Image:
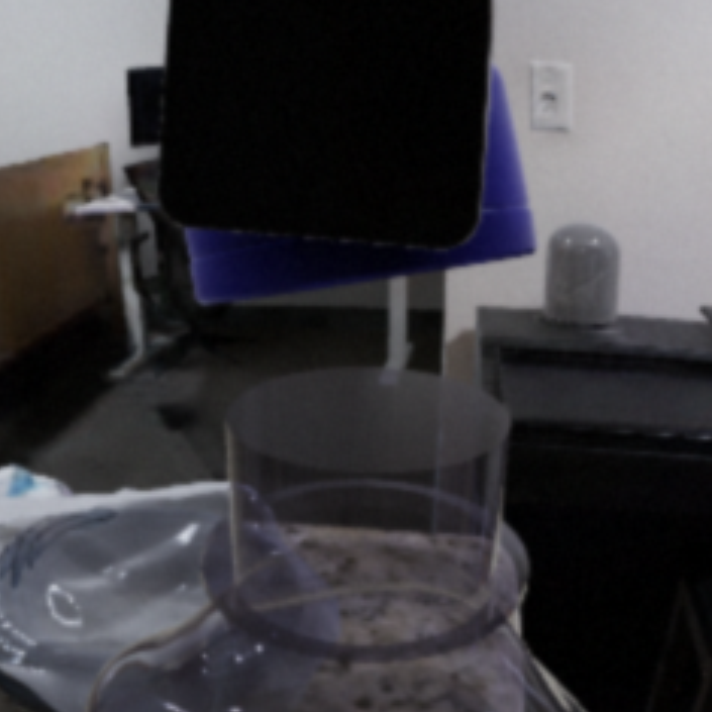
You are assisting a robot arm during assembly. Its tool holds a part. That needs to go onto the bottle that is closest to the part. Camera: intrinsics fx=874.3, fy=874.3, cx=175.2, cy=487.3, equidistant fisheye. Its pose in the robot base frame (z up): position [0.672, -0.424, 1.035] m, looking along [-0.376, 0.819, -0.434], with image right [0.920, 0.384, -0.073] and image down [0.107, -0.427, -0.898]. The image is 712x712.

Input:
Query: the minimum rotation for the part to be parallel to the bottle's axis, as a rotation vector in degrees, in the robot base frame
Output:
[9, 11, 0]
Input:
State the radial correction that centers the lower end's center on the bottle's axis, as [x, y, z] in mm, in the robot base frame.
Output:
[0.9, -4.2, 0.0]
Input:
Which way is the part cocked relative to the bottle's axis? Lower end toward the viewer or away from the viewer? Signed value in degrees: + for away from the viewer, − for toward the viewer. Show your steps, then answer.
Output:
If it were straight, the part would be seen about 78° from end-on
It's seen about 88° from end-on
Its top leans 88 - 78 = 10° away from the viewer, so its lower end points toward the viewer
=> -10
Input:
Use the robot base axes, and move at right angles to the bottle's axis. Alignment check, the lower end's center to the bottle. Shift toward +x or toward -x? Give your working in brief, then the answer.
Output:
Move to the right ≈ 0.1 mm, along [0.98, 0.19, 0.00]
Move away from the viewer ≈ -4.3 mm, along [-0.19, 0.98, 0.00]
x: 0.1 × 0.98 + -4.3 × -0.19 = 0.9 mm
=> +x
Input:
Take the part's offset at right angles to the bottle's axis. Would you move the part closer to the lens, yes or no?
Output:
Yes
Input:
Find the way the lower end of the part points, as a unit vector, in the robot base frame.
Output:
[0.19, -0.15, -0.97]
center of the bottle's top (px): (368, 411)
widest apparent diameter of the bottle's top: 285 px
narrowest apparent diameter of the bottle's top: 106 px
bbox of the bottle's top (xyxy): [225, 367, 510, 473]
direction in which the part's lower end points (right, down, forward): [0.19, 0.96, 0.23]
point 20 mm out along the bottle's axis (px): (366, 185)
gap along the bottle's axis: 11.4 mm
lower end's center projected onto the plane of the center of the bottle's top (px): (367, 395)
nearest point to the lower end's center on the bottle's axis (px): (368, 286)
